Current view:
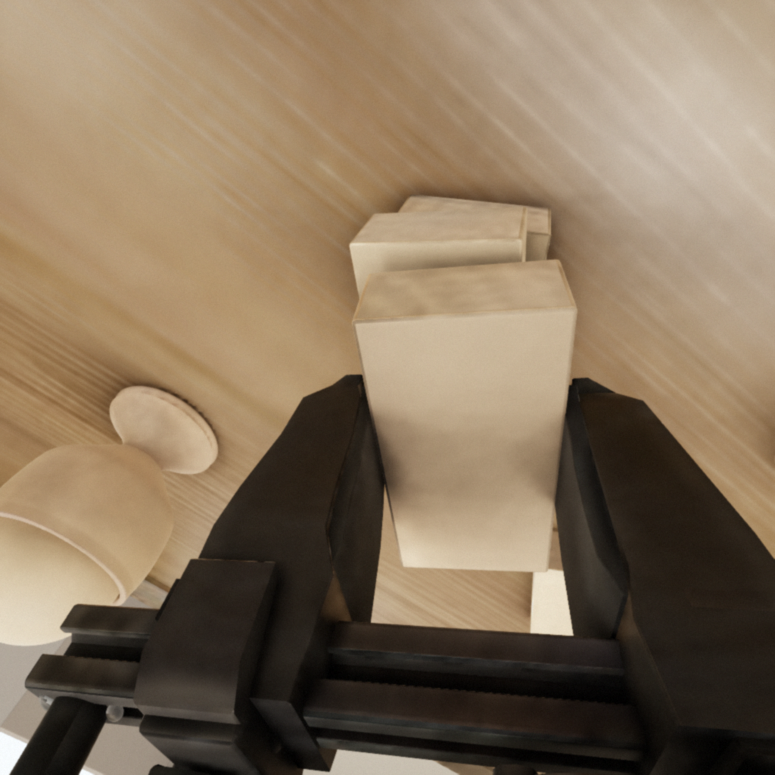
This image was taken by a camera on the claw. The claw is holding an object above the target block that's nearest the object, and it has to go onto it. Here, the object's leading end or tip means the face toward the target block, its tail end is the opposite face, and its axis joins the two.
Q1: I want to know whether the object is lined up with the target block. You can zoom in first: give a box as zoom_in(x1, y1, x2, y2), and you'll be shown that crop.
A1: zoom_in(230, 140, 670, 580)
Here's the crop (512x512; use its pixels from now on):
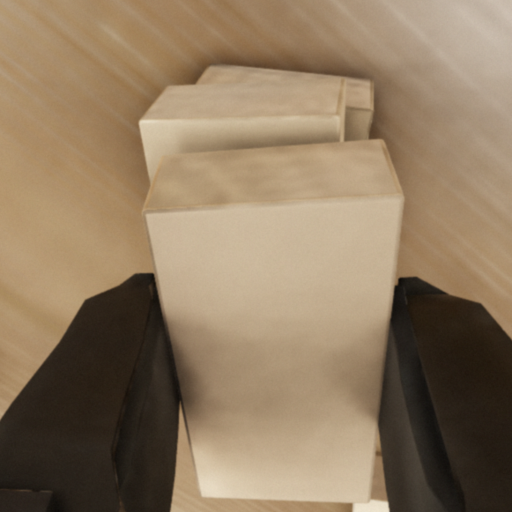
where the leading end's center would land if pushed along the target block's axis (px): [280, 295]
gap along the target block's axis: 5.5 mm
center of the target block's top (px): [248, 285]

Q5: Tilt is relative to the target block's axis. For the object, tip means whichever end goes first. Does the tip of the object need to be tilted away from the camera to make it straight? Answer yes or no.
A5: no

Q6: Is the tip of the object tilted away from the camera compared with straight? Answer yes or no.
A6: yes

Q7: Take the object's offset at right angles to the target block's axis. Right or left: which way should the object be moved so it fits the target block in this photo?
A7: left

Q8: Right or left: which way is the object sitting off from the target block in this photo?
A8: right

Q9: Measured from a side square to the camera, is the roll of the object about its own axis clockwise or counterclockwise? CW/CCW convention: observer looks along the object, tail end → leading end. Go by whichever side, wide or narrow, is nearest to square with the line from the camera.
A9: counterclockwise

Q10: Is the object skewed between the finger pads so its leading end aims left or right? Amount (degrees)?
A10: 0 degrees
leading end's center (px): [276, 316]

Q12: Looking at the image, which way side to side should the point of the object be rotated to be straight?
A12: Right

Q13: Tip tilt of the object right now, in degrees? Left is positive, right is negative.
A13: +8°
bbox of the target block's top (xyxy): [135, 113, 342, 410]
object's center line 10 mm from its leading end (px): [276, 359]
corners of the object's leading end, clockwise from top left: [159, 154], [384, 137], [360, 434], [206, 431]

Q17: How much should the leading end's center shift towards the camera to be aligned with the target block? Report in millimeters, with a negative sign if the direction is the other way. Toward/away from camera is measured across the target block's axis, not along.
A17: 0.4
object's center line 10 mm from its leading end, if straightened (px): [267, 359]
